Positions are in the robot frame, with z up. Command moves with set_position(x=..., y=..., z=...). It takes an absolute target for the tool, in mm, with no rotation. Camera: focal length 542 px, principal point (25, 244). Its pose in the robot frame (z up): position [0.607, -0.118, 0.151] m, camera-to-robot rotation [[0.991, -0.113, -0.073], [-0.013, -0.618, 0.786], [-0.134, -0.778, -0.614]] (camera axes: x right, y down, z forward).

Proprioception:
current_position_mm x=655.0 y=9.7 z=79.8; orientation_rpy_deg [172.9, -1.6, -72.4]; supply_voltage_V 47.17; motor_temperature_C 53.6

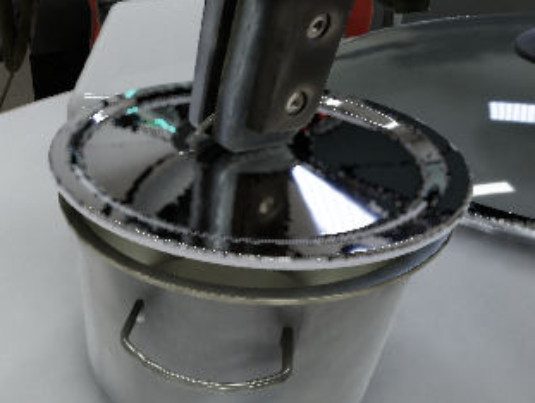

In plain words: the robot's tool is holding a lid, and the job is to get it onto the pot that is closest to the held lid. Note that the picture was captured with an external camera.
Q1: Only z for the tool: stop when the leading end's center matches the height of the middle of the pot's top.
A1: set_position(x=655.0, y=9.7, z=74.0)

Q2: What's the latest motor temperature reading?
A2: 53.6 C

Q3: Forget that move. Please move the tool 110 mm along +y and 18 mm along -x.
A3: set_position(x=637.0, y=119.7, z=79.8)
